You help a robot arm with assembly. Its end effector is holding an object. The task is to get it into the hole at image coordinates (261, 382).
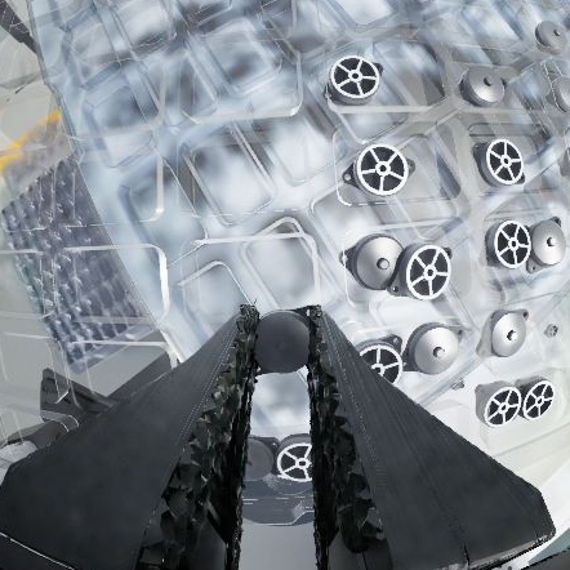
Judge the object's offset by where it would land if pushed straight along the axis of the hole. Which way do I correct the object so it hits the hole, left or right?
left
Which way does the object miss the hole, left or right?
right
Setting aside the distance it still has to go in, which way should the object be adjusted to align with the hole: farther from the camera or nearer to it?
Farther
